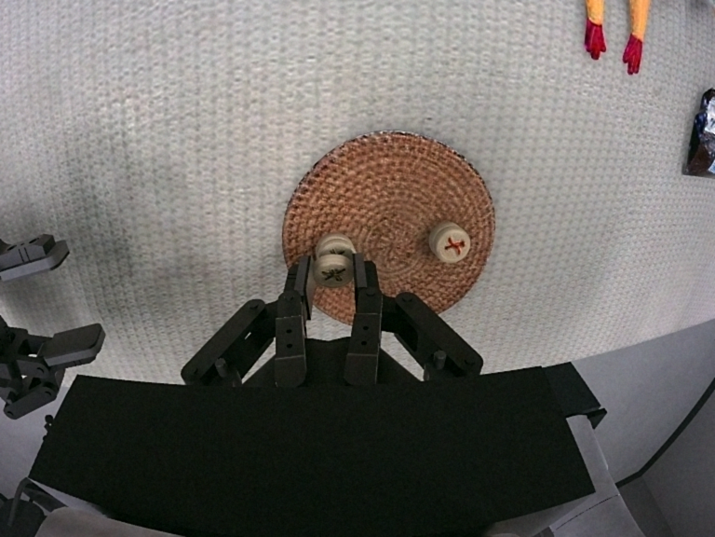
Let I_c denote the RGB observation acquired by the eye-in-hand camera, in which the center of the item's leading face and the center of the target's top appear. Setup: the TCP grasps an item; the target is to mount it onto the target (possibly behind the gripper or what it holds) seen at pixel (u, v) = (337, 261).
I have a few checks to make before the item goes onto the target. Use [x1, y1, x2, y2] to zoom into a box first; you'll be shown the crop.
[290, 210, 390, 310]
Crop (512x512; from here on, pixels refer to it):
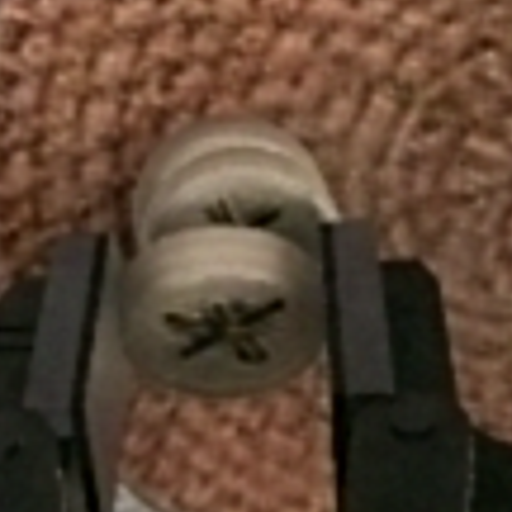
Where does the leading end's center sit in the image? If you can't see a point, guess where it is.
(222, 286)
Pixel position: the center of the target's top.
(243, 261)
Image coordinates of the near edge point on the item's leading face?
(213, 219)
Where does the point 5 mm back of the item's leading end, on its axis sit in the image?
(222, 318)
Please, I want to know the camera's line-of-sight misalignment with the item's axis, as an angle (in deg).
51°
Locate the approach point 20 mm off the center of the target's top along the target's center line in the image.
(251, 342)
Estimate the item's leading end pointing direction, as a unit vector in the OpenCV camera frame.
[-0.05, -0.78, 0.62]
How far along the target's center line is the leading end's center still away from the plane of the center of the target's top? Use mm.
7.1 mm
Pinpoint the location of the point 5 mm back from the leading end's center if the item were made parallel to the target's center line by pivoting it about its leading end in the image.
(223, 307)
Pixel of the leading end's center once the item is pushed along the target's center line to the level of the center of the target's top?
(220, 259)
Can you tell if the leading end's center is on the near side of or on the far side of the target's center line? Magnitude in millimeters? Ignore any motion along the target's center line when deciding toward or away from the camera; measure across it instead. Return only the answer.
near side, 0.6 mm
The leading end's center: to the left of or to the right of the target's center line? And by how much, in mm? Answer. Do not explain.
left, 3.0 mm
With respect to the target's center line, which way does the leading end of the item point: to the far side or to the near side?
near side
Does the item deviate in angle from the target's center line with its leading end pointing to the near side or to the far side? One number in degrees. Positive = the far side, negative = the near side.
-21
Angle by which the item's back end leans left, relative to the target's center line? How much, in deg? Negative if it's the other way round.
3
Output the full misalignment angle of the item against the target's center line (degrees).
21°
